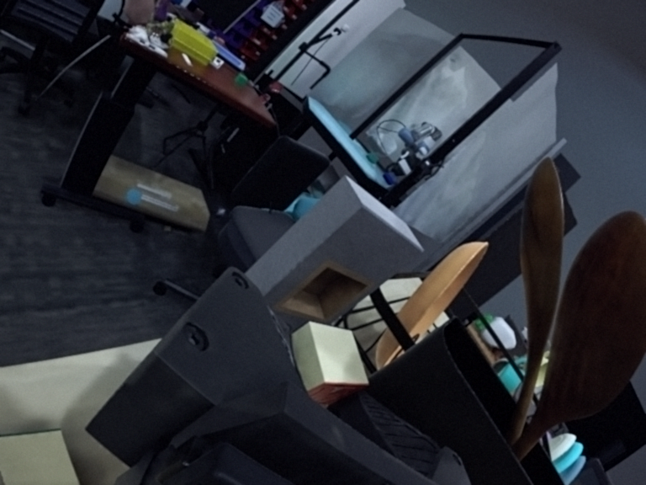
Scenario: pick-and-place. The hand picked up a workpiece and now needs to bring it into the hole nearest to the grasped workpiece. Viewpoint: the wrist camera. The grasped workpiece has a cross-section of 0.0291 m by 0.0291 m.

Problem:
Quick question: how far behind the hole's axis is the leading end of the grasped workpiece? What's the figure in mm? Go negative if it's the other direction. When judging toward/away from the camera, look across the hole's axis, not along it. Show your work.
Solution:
Leading end at (311, 338), hole at (325, 296)
Gap along the axis ≈ 17.7 mm
Pushed straight in, it lands at (301, 309)
Its miss has a component of 5.3 px away from the viewer
Scale that way ≈ 1.03 px/mm
Offset = 5.3 / 1.03 = 5.1 mm
=> +5.1
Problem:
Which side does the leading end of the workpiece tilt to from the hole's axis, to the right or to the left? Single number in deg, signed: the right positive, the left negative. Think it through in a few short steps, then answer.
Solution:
Leading end at (311, 338)
30 mm back along its center line: (326, 396)
If it were straight, that would be at (329, 394)
The difference has a component of 3.8 px to the left
At about 2.22 px/mm, that's 3.8 / 2.22 = 1.7 mm
Its rear end leans asin(1.7 / 30) = 3° that way, so its leading end points to the right
=> +3
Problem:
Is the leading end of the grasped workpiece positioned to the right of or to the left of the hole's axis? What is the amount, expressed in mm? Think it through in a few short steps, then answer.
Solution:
Leading end at (311, 338), hole at (325, 296)
Gap along the axis ≈ 17.7 mm
Pushed straight in, it lands at (301, 309)
Its miss has a component of 27.3 px to the left
Scale that way ≈ 1.95 px/mm
Offset = 27.3 / 1.95 = 14.0 mm
=> 14.0 mm left
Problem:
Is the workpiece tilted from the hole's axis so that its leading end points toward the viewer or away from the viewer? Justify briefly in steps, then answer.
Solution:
If it were straight, the workpiece would be seen about 64° from end-on
It's seen about 66° from end-on
Its rear end leans 66 - 64 = 2° away from the viewer, so its leading end points toward the viewer
=> toward
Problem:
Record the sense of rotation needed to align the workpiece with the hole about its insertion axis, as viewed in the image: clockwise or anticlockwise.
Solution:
clockwise
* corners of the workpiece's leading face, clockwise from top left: (270, 347), (309, 319), (351, 329), (312, 354)
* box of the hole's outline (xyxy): [281, 266, 368, 319]
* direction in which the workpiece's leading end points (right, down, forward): [-0.24, -0.73, 0.64]
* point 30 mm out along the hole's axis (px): (345, 346)
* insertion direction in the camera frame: [-0.29, -0.69, 0.66]
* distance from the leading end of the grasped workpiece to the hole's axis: 15.0 mm
